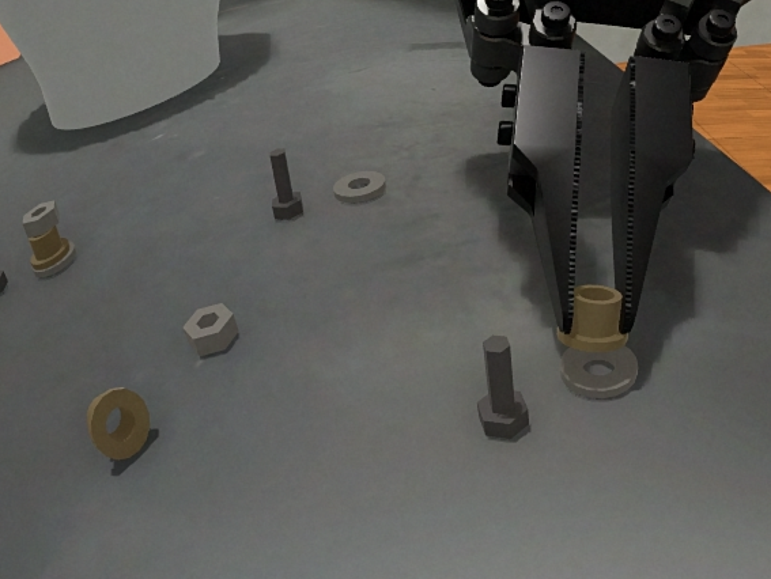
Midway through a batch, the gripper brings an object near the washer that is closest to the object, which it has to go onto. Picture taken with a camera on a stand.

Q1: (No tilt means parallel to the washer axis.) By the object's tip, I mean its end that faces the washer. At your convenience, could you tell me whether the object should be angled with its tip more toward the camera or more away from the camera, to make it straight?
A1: Away
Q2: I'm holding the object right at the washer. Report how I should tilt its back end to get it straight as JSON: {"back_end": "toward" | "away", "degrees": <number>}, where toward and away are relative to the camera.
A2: {"back_end": "toward", "degrees": 15}
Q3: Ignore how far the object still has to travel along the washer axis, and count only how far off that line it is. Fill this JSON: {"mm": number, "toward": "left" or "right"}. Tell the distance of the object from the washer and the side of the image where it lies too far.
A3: {"mm": 1.5, "toward": "left"}
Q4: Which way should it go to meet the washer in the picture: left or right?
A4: Right
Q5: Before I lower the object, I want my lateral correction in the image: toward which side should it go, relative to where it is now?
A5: The right.
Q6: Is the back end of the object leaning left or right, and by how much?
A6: Right, 3°
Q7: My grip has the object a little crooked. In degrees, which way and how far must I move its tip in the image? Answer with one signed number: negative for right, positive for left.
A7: -3°
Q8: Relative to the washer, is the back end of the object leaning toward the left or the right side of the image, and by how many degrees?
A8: Toward the right side, 3 degrees
